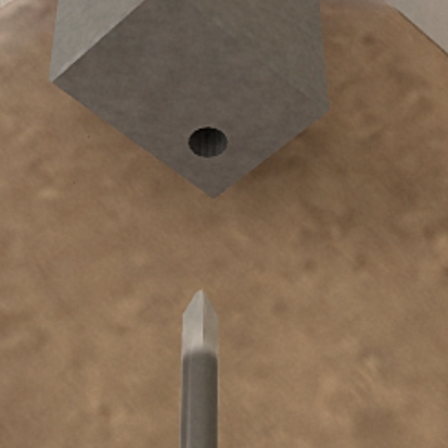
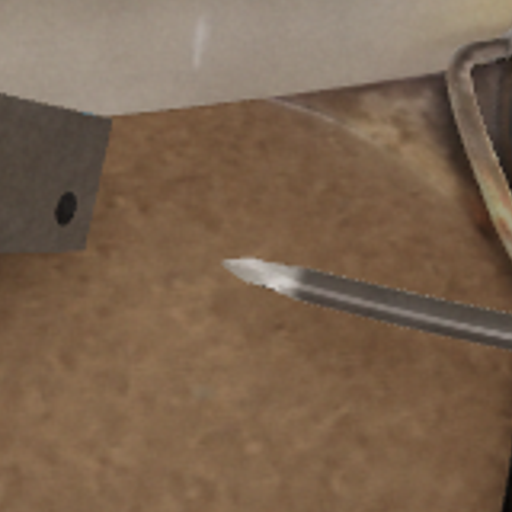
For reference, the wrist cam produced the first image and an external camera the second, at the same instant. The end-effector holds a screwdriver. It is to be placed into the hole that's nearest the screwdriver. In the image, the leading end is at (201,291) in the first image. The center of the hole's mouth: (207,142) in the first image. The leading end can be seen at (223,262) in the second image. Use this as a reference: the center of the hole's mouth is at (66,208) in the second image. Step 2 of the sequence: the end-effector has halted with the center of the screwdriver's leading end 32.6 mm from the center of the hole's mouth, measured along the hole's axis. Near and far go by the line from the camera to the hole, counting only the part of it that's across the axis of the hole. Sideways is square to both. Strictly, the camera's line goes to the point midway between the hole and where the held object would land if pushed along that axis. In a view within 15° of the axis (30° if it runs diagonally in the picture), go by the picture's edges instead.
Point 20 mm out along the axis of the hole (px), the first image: (207,225)
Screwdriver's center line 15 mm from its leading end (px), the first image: (199,369)
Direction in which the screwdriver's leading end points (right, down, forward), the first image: [-0.01, -0.71, 0.71]
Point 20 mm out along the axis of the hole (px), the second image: (159,234)
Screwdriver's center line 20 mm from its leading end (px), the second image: (337,292)
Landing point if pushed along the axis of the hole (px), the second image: (65,219)
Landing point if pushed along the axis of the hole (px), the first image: (201,150)
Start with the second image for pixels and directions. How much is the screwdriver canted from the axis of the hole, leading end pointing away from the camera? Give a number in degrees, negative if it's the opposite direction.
-1
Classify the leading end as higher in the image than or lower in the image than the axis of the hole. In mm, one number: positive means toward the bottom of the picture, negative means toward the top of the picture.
1.9
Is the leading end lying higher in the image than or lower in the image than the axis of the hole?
Lower
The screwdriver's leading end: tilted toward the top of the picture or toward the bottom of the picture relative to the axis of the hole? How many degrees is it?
Up, 1 degree
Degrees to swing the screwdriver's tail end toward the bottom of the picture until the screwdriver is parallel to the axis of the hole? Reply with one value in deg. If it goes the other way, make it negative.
-1
